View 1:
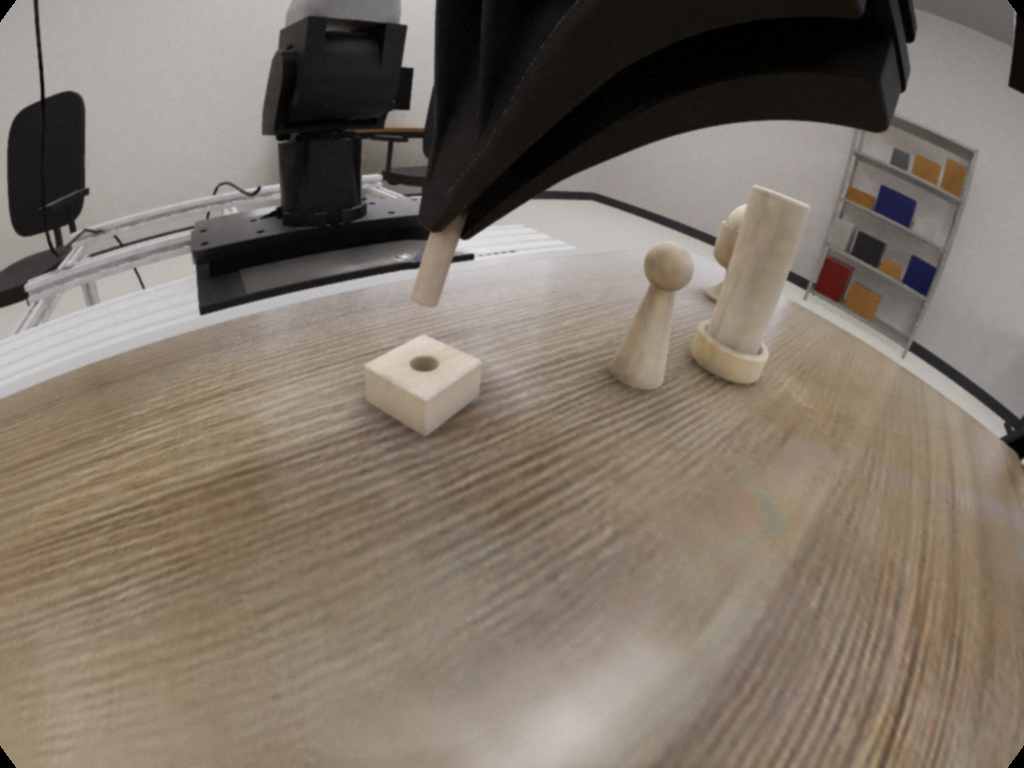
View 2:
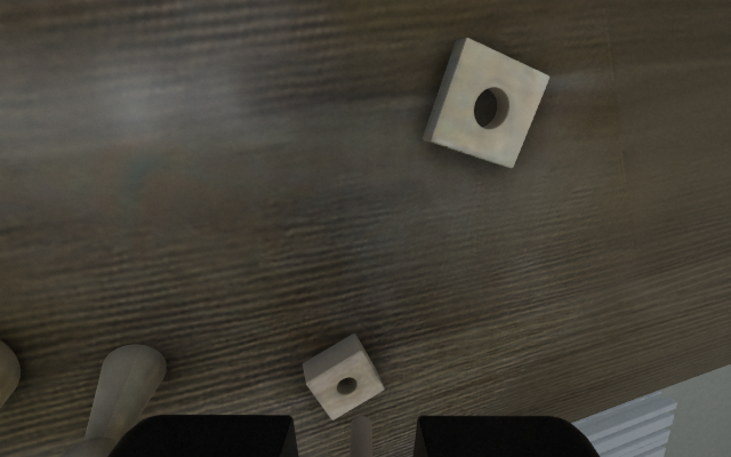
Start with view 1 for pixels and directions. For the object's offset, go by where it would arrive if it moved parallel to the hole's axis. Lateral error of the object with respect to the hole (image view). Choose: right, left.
Left
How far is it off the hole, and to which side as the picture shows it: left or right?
0.7 mm to the left
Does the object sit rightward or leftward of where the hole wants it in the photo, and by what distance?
Leftward, 0.7 mm
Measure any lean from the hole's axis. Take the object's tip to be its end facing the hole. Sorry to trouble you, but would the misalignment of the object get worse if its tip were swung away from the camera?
No
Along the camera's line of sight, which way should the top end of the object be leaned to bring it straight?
Toward the camera
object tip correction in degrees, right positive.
15
